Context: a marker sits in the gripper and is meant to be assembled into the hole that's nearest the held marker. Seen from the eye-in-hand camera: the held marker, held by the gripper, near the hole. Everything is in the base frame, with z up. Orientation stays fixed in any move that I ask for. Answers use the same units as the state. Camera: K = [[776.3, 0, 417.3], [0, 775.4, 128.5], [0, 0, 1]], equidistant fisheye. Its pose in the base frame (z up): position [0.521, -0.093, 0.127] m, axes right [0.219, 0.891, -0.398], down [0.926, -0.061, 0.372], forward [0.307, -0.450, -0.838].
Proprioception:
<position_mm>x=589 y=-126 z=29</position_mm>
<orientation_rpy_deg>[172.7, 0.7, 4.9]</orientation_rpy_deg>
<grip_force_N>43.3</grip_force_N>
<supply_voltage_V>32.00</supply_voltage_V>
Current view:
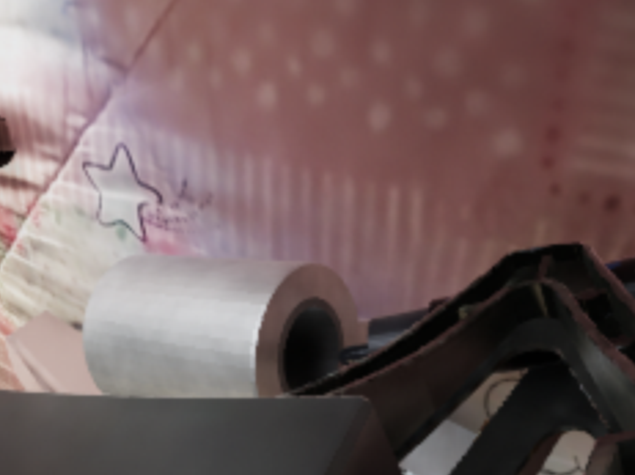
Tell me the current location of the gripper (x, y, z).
x=589 y=-126 z=29
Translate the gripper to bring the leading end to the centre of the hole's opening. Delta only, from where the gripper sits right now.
x=-3 y=-2 z=3
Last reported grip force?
43.3 N
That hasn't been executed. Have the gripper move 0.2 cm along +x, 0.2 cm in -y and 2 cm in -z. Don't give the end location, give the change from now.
x=2 y=-2 z=-20
